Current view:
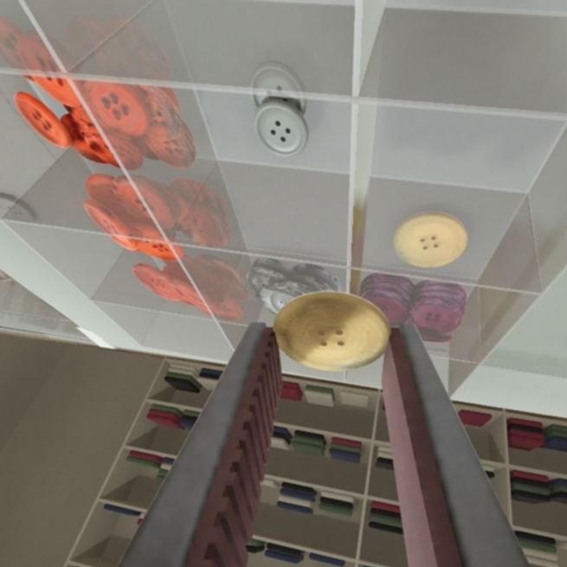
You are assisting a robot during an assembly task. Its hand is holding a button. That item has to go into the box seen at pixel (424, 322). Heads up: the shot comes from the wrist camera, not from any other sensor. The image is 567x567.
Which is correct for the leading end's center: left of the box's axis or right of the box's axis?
left

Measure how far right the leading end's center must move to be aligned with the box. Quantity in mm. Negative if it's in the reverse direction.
26.8
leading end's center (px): [332, 330]

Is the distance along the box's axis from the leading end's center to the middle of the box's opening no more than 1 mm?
no
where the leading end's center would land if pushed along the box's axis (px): [348, 258]
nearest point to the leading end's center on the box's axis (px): [420, 387]

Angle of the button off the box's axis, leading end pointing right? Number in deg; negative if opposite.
-7.7

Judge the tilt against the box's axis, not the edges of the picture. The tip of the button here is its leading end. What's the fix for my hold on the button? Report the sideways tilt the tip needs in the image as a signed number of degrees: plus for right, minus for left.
7.7°
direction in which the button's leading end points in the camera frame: [0.07, -0.77, 0.63]
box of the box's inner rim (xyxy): [347, 268, 539, 363]

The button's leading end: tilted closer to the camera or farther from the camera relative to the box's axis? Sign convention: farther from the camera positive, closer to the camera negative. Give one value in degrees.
9.3

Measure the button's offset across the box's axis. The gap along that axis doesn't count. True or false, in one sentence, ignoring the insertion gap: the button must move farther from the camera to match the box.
True, it must move farther from the camera.
